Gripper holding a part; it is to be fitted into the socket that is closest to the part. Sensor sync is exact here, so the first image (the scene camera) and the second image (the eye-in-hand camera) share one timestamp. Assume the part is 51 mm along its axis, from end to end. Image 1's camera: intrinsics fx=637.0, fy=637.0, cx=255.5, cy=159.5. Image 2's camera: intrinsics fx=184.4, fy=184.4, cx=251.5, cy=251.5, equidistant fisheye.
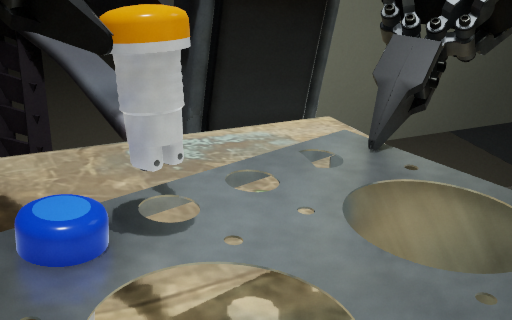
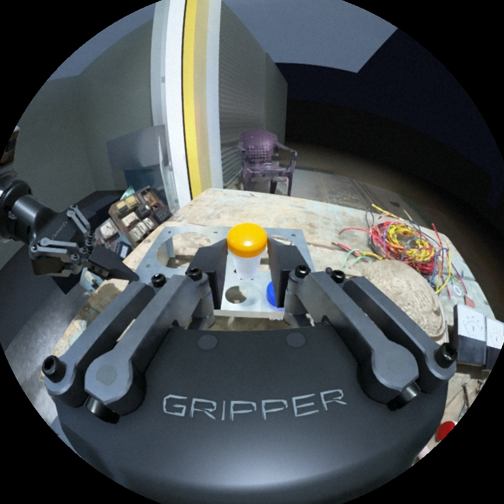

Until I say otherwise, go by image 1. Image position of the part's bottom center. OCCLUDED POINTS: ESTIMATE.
(158,166)
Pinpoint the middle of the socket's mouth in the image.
(169,208)
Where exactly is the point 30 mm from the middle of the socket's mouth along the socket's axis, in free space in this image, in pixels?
(171,127)
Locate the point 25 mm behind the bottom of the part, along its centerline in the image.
(150,89)
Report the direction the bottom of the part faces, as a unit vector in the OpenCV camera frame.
[0.05, 0.96, 0.28]
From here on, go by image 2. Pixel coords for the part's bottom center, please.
(246,275)
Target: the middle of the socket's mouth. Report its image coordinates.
(236,294)
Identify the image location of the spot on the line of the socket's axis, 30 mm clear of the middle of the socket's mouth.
(234,271)
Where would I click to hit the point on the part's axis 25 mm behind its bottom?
(246,257)
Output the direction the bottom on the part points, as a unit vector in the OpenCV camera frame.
[-0.02, 0.66, 0.76]
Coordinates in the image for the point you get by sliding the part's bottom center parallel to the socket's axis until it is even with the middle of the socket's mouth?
(247,290)
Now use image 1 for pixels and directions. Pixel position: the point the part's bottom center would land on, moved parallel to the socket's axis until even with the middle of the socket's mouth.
(157,221)
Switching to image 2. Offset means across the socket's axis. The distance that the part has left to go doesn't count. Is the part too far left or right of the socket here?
right
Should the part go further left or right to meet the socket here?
left
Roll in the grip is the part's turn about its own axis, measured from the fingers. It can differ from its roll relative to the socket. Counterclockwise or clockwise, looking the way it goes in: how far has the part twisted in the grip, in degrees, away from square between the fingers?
clockwise, 3 degrees
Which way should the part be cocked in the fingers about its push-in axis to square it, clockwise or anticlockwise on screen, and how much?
anticlockwise, 3°
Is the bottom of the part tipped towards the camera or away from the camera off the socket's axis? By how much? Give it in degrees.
away, 9°
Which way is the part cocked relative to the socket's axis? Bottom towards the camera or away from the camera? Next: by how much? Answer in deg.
away, 9°
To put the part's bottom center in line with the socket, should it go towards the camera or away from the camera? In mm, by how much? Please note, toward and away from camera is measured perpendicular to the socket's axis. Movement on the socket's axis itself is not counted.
towards, 4.7 mm
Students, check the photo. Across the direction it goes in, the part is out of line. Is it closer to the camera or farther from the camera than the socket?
Farther
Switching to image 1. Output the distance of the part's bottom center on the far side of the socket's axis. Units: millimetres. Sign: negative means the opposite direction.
-10.4
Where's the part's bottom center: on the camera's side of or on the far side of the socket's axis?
camera's side
